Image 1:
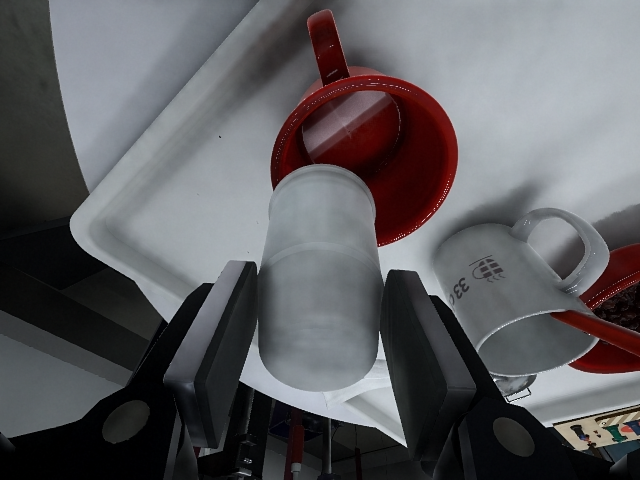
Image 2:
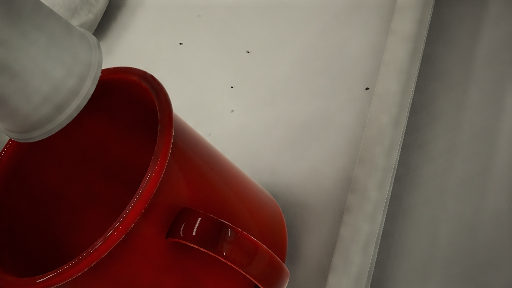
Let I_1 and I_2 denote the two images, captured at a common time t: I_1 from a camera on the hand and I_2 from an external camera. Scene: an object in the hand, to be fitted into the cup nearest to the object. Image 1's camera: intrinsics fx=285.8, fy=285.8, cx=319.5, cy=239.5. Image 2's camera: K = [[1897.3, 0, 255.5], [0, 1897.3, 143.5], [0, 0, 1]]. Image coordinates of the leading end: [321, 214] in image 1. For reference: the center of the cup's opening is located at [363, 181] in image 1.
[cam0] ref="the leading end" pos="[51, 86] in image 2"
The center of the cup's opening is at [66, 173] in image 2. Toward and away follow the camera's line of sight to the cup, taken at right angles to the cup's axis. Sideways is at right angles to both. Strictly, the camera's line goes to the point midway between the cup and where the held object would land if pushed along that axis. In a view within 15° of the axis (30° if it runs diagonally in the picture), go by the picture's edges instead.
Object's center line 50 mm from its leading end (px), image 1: [319, 299]
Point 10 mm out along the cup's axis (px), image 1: [365, 190]
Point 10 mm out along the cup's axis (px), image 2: [47, 159]
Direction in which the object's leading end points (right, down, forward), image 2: [0.56, 0.51, 0.65]
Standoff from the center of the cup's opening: 26.4 mm
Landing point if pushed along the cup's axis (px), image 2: [100, 126]
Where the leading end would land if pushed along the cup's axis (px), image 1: [322, 187]

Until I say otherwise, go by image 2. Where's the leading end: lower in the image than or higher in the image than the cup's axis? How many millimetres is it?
Higher, 20.5 mm

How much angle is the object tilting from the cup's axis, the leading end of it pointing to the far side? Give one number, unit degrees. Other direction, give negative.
+3
